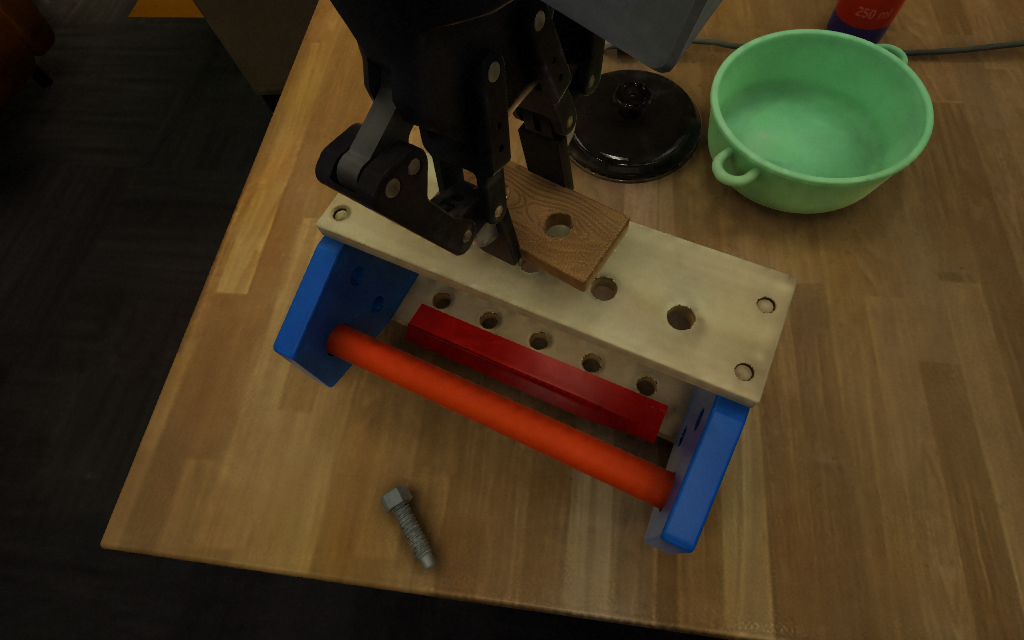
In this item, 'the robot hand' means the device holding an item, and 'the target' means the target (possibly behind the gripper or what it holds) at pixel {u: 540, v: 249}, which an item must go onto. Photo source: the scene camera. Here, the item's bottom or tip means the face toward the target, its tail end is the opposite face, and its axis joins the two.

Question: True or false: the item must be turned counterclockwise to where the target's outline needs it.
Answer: True

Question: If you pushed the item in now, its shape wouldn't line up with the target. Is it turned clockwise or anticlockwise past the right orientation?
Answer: It's turned clockwise past it.

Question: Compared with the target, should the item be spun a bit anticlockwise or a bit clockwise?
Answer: anticlockwise

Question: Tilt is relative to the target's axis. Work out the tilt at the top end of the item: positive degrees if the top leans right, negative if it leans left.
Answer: -3°

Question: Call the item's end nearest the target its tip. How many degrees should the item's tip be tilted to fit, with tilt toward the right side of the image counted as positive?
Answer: -3°

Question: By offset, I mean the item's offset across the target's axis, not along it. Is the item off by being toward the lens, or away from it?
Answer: Away from the lens, 2 mm.

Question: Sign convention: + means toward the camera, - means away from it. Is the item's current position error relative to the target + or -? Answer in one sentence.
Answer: The error is -.

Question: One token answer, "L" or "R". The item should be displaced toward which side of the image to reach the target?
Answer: R

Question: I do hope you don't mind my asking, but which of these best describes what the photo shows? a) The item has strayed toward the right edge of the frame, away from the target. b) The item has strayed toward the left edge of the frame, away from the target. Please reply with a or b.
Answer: b

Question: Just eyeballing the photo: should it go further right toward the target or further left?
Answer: It should go further right.
